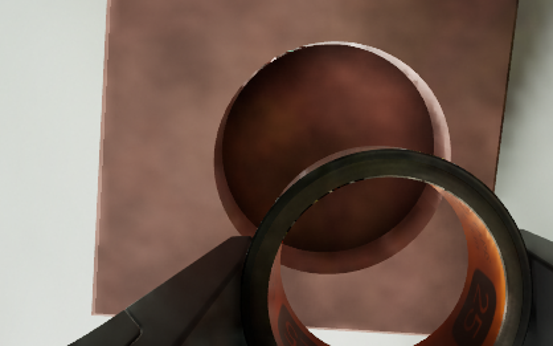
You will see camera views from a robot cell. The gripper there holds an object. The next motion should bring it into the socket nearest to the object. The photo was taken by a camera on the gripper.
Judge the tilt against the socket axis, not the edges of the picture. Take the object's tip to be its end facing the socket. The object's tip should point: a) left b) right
a
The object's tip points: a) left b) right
b
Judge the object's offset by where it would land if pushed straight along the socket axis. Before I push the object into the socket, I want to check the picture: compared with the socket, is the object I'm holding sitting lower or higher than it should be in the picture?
lower
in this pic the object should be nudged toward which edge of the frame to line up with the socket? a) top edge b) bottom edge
a
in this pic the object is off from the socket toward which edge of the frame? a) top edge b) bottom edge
b
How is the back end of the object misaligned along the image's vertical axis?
Tilted up
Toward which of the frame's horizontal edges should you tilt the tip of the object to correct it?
Toward the top edge
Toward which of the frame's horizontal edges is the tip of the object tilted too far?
Toward the bottom edge
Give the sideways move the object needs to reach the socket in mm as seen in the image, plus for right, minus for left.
-7.2 mm
